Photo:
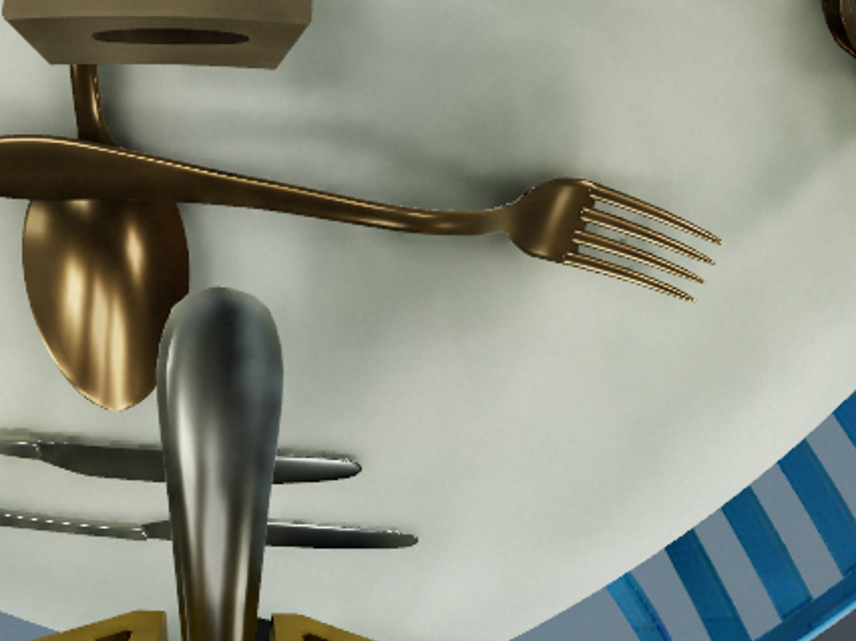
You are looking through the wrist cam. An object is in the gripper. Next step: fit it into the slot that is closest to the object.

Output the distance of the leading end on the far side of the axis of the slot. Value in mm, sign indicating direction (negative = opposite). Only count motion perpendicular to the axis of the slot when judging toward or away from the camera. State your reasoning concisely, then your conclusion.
Leading end at (222, 285), slot at (169, 36)
Gap along the axis ≈ 31.8 mm
Pushed straight in, it lands at (232, 48)
Its miss has a component of 9.6 px away from the camera
Scale that way ≈ 1.96 px/mm
Offset = 9.6 / 1.96 = 4.9 mm
Answer: 4.9
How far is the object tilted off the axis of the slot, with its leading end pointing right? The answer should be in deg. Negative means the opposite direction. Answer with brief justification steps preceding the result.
Leading end at (222, 285)
30 mm back along its center line: (216, 504)
If it were straight, that would be at (216, 489)
The difference has a component of 1.6 px left
At about 7.01 px/mm, that's 1.6 / 7.01 = 0.2 mm
Its tail end leans asin(0.2 / 30) = 0° that way
Answer: 0
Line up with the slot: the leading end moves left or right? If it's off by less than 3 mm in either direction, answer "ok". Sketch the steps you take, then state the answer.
Leading end at (222, 285), slot at (169, 36)
Gap along the axis ≈ 31.8 mm
Pushed straight in, it lands at (232, 48)
Its miss has a component of 63.4 px right
Scale that way ≈ 7.84 px/mm
Offset = 63.4 / 7.84 = 8.1 mm
Answer: left
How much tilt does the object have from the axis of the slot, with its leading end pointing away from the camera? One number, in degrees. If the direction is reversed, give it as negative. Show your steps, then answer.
If it were straight, the object would be seen about 98° from end-on
It's seen about 87° from end-on
Its tail end leans 98 - 87 = 11° toward the camera, so its leading end points away from the camera
Answer: 11
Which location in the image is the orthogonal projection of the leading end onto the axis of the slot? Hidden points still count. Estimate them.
(159, 289)
